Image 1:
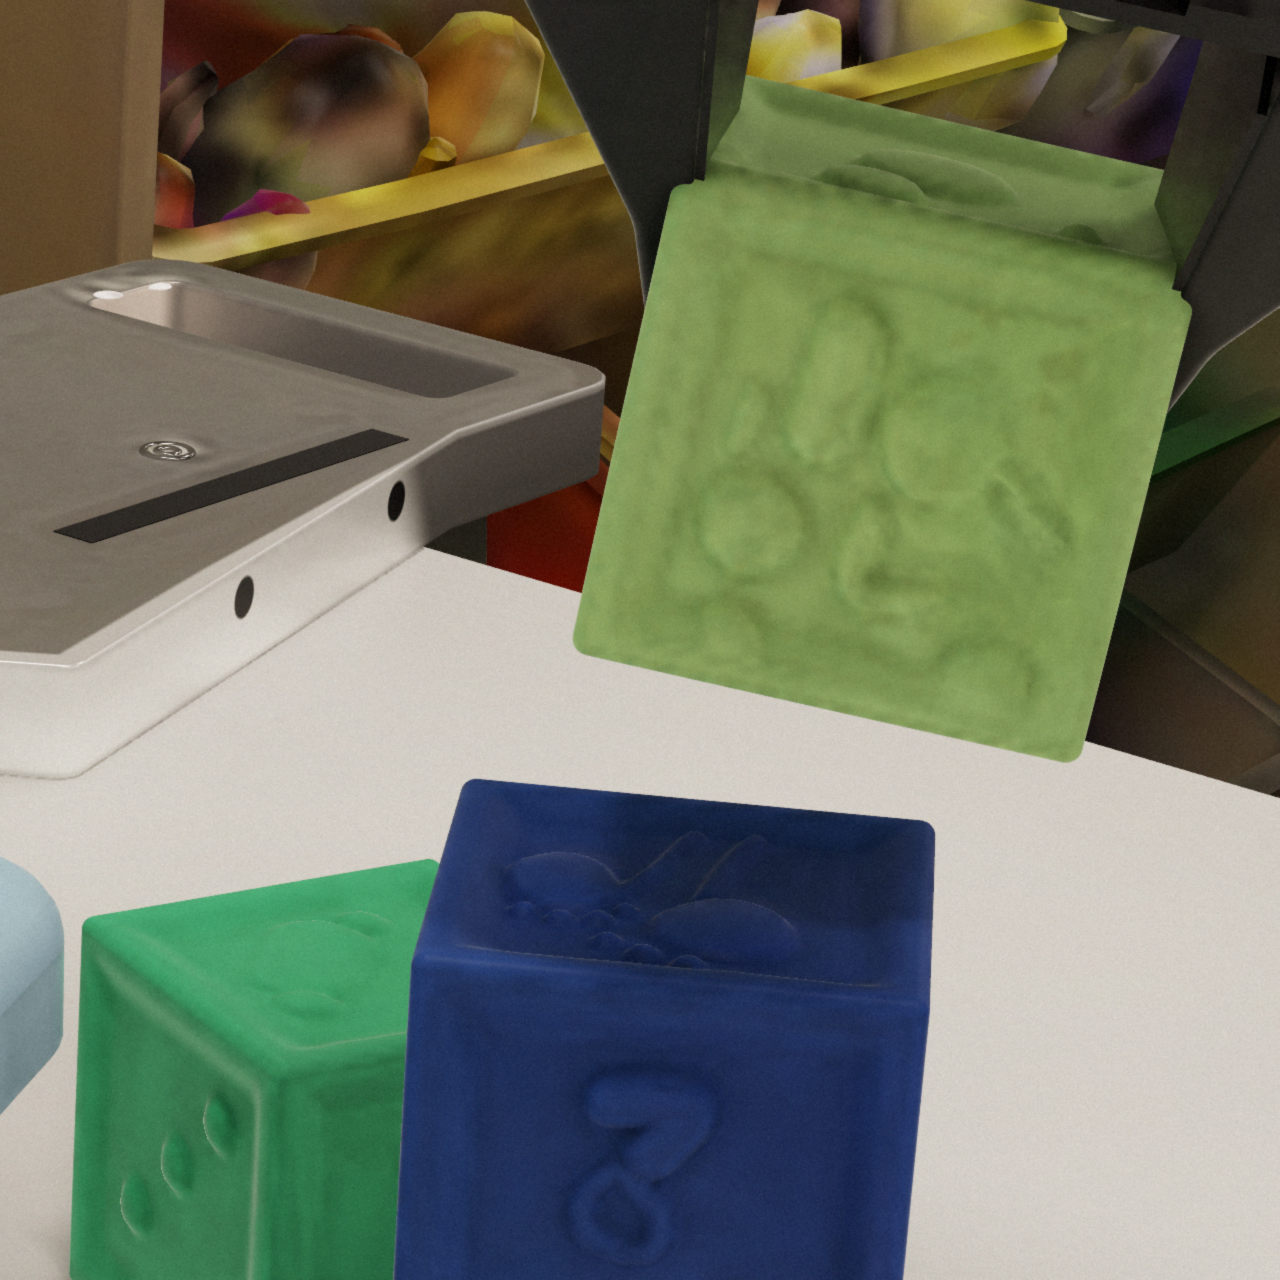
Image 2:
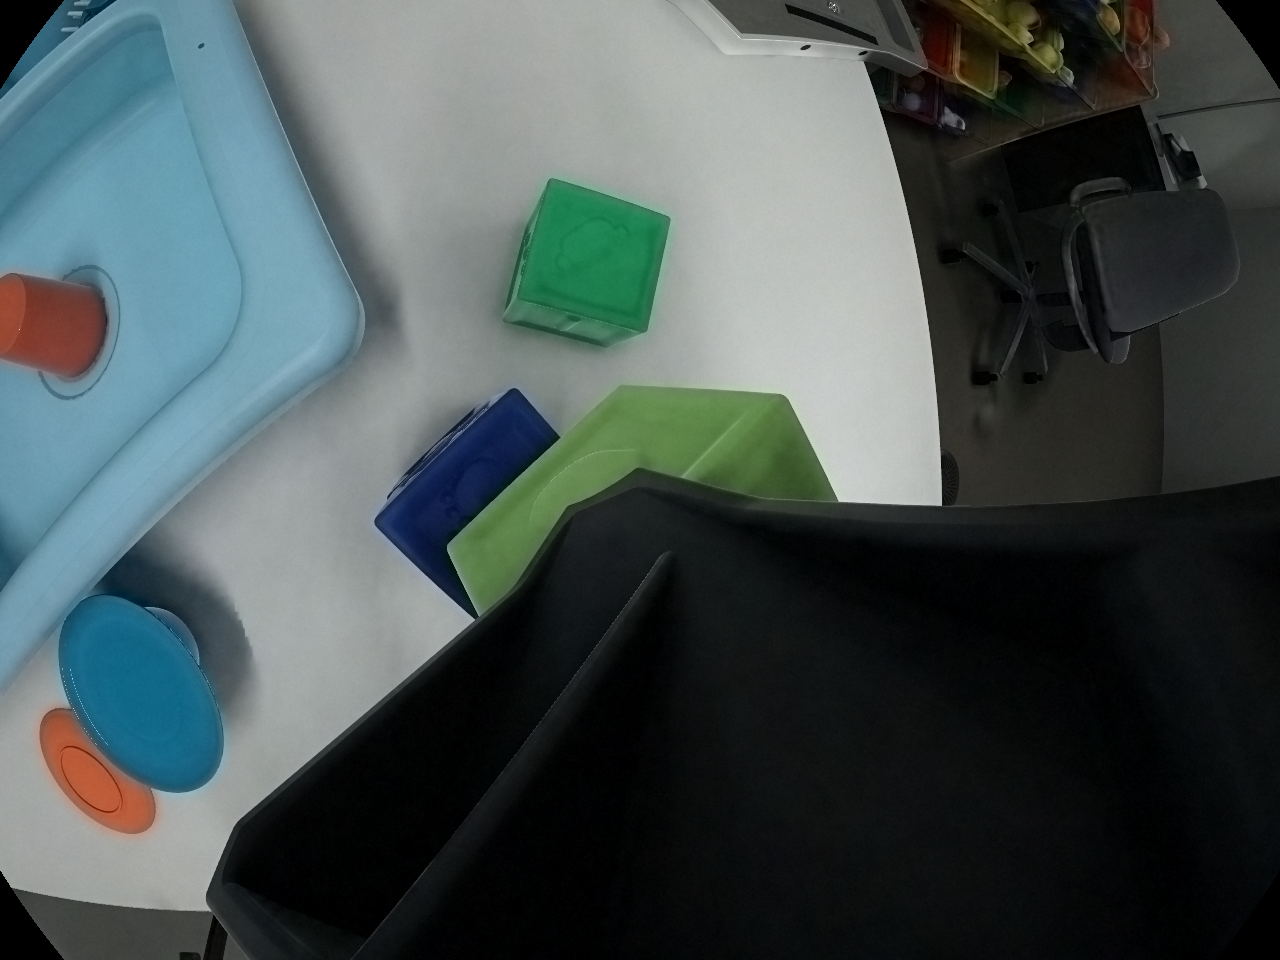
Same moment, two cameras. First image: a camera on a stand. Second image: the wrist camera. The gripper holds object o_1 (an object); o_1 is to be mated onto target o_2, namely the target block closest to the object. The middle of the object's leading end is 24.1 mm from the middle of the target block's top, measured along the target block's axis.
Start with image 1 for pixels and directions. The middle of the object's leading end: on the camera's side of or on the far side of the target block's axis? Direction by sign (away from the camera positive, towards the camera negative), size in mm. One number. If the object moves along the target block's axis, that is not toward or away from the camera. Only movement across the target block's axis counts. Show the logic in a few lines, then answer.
Image 1: leading end at (834, 640), target block at (685, 883)
Image 2: leading end at (604, 541), target block at (508, 523)
Let g be the gap along the axis, d the offset away from image 1's camera, and s the offset to the right in image 1
s ≈ 13.7 mm
In image 1 it looks 27.5 mm out along the axis: 0.93 g + 0.37 d - 0.01 s = 27.5
In image 2 it looks 16.5 mm across the axis (right is positive): 0.98 d + 0.19 s = 16.5
Solving: g = 24.1 mm, d = 14.2 mm
Answer: 14.2

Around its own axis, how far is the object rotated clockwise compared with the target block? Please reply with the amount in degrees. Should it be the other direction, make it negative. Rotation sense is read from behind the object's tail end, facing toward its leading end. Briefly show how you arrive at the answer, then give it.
Across its leading end, its midline runs from (591, 584) to (1076, 696)
Matched to the target block, that would run from (591, 585) to (1076, 694)
So it's rolled about 1° clockwise
Answer: 1

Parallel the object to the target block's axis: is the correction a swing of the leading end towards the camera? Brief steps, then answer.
If it were straight, the object would be seen about 71° from end-on
It's seen about 74° from end-on
Its tail end leans 74 - 71 = 3° away from the camera, so its leading end points towards the camera
Answer: no

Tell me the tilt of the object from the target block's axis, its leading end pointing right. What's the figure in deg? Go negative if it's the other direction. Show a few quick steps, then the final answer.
Leading end at (834, 640)
50 mm back along its center line: (939, 197)
If it were straight, that would be at (874, 191)
The difference has a component of 65.5 px right
At about 9.52 px/mm, that's 65.5 / 9.52 = 6.9 mm
Its tail end leans asin(6.9 / 50) = 8° that way, so its leading end points left
Answer: -8
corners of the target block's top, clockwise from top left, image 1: (461, 773), (935, 816), (932, 1004), (410, 956)
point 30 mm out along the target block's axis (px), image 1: (706, 619)
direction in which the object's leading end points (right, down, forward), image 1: [-0.21, 0.93, 0.29]
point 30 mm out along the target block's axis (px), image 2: (527, 550)
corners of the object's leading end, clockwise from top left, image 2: (442, 545), (622, 379), (729, 535), (590, 679)
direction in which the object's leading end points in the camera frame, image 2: [-0.48, -0.18, 0.86]
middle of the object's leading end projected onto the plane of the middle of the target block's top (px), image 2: (578, 522)
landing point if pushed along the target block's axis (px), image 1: (815, 846)
